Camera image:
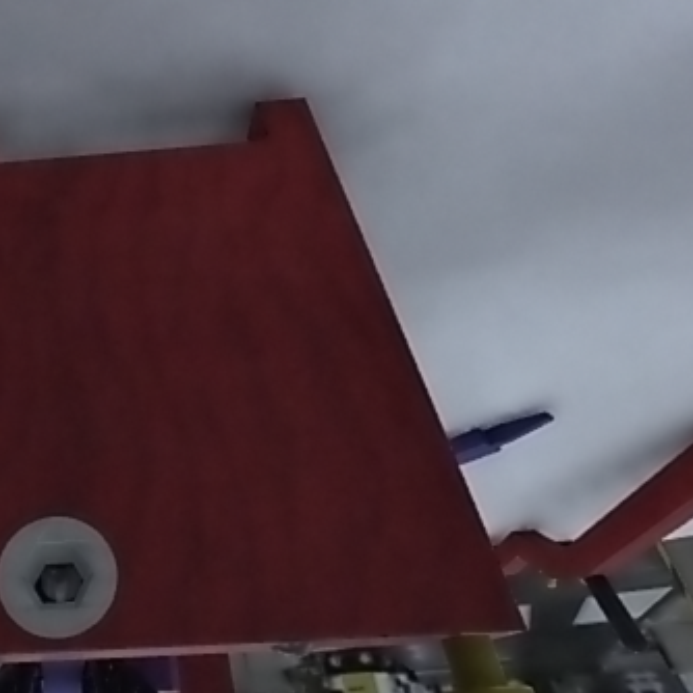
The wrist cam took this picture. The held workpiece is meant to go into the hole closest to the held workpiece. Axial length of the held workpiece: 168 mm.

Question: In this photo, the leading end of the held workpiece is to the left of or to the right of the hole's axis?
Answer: Right

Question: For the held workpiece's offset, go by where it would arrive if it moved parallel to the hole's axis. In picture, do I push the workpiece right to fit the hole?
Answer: No

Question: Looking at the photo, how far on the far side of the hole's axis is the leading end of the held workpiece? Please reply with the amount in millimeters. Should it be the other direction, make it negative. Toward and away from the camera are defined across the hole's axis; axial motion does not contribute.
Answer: 5

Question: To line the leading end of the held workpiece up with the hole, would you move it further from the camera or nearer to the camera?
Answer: Nearer

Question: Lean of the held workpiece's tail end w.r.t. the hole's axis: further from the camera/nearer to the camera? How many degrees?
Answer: Nearer, 10°

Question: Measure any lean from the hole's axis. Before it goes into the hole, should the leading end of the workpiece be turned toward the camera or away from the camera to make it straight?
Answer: toward

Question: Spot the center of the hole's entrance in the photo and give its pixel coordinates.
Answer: (60, 588)

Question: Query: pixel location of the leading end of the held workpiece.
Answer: (61, 557)

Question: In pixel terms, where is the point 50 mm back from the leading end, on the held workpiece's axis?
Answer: (61, 671)

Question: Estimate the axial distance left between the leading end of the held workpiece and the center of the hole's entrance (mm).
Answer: 1 mm

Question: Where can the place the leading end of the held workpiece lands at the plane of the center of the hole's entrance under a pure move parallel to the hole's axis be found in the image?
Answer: (60, 554)

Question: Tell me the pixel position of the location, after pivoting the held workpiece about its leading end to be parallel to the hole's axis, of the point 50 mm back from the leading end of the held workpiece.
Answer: (74, 623)
